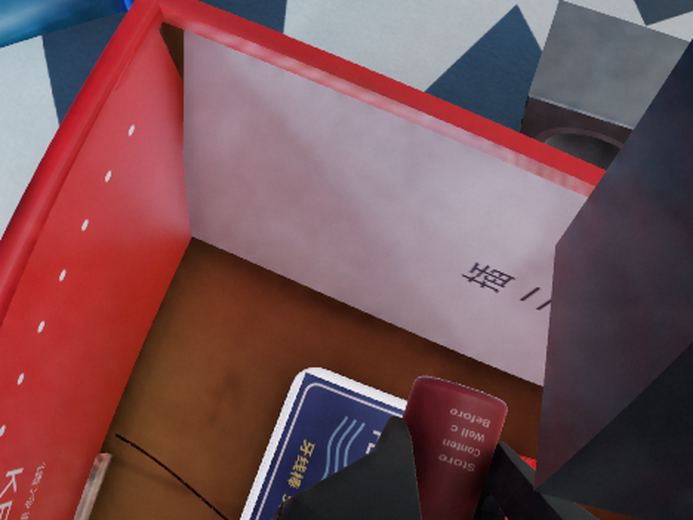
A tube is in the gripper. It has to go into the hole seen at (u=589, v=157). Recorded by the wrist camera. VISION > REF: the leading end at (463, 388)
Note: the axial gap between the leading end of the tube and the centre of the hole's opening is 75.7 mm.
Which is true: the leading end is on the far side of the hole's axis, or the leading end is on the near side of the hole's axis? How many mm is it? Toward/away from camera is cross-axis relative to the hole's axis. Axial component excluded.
near side, 19.6 mm

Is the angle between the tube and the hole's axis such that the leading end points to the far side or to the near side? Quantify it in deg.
near side, 1°

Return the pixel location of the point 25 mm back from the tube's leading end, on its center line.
(429, 489)

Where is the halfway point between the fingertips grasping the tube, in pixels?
(438, 450)

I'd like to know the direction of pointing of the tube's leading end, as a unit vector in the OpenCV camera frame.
[0.30, -0.86, 0.41]

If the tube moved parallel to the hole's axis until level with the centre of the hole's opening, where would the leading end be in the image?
(551, 113)
